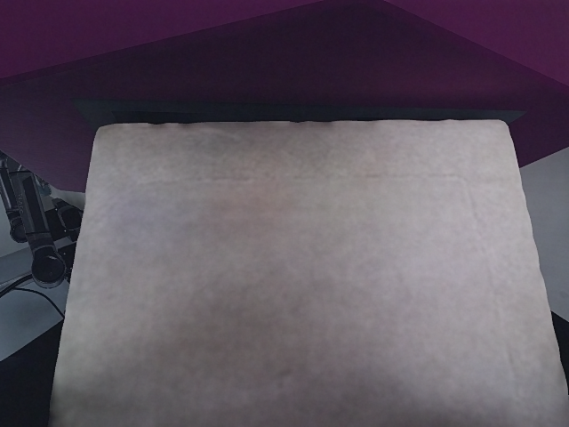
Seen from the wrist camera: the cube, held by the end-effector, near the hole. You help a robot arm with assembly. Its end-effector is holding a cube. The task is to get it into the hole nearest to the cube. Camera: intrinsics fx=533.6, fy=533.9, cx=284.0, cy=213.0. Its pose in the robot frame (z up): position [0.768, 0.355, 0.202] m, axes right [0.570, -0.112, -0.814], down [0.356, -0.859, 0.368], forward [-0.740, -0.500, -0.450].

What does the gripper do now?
Swing the cube's rear end 16° away from the camera, pivoting on its leading end. Twist it 7° clockwise, as seen from its rear end. Shift the cube 3.8 mm left and 11.8 mm away from the camera. Then guide it straight in.

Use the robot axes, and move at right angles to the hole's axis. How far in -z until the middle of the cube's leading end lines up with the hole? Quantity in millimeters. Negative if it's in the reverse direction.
+1.6

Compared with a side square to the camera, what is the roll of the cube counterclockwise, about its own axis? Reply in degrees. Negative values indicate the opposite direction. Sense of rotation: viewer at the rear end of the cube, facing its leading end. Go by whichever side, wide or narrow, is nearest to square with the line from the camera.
-2

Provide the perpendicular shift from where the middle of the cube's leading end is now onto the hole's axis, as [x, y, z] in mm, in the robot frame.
[-10.0, -7.1, -1.6]

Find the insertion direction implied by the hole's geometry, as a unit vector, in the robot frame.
[-0.48, 0.77, -0.42]

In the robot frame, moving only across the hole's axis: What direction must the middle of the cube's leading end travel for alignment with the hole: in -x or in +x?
-x

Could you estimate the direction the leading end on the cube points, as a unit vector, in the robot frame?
[-0.64, 0.57, -0.51]

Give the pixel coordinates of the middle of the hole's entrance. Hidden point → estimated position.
(283,163)

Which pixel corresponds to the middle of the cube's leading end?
(298,208)

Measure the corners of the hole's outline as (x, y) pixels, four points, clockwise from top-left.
(110,110), (485,120), (379,191), (156,189)

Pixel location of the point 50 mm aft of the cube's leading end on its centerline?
(304,411)

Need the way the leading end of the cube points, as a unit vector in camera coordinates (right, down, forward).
[-0.02, -0.91, 0.42]
